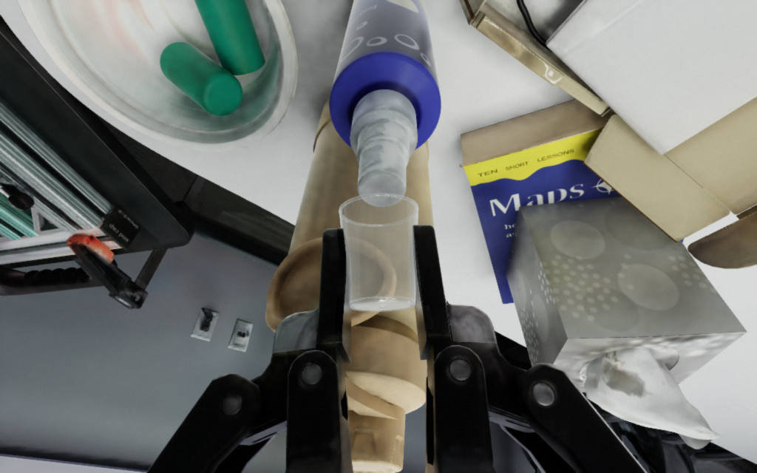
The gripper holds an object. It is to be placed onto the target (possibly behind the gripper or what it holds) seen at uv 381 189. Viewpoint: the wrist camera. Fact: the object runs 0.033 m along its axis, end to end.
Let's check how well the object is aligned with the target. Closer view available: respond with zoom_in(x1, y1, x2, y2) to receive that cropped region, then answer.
zoom_in(270, 110, 480, 320)
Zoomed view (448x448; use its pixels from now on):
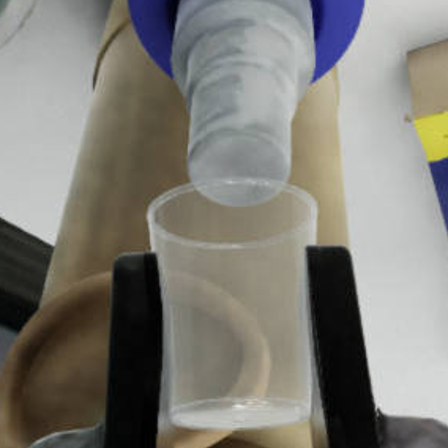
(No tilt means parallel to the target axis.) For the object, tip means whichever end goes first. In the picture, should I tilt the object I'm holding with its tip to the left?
No
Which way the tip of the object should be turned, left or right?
It should be turned to the right.
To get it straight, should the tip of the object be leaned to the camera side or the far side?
Lean it 22° to the far side.
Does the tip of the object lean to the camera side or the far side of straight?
It leans to the camera side, by 22°.
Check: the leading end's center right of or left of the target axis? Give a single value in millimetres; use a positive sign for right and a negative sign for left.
-0.7
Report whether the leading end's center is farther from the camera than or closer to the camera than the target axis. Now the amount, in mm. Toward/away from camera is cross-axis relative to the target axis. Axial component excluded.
2.7 mm farther
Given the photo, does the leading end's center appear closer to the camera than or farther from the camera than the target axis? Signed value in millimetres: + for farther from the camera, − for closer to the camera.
2.7
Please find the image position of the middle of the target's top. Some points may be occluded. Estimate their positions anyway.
(238, 170)
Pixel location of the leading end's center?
(232, 214)
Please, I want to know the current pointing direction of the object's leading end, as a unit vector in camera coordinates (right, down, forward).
[-0.03, -0.94, 0.33]
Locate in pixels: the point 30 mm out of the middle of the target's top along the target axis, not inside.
(233, 313)
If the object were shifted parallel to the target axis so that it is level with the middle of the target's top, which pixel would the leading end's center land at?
(233, 182)
